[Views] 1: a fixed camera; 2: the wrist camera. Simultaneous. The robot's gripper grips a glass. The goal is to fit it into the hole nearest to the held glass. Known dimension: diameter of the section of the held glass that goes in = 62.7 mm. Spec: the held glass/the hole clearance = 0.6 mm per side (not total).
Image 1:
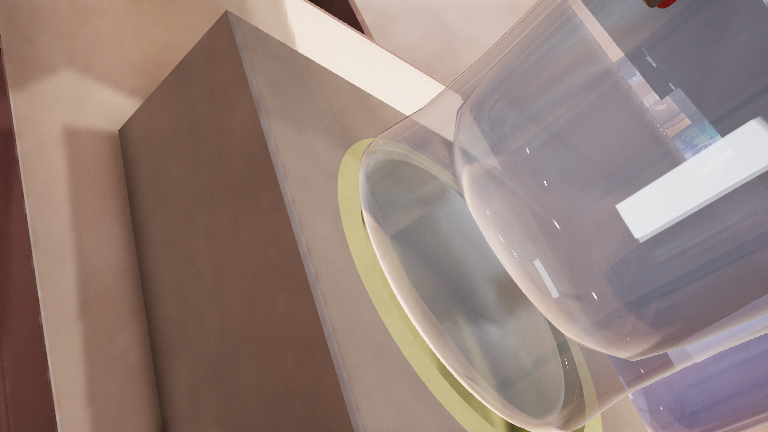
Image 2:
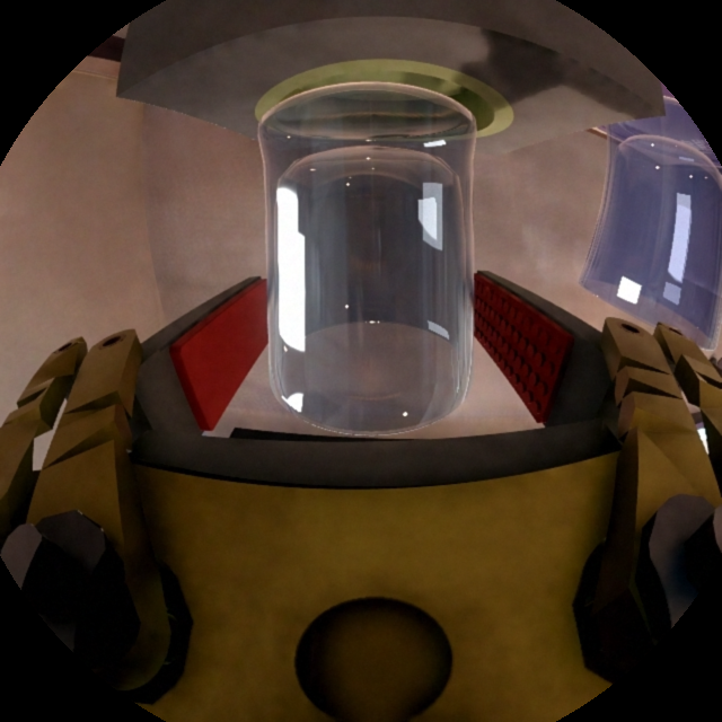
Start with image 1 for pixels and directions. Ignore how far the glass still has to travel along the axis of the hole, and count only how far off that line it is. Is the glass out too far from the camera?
No
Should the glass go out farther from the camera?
Yes
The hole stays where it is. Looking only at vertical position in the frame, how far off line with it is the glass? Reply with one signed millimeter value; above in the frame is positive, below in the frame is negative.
+3.1 mm
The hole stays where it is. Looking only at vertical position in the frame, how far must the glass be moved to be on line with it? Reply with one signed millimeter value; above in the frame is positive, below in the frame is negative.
-3.1 mm
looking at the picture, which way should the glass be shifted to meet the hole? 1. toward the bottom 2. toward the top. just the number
1
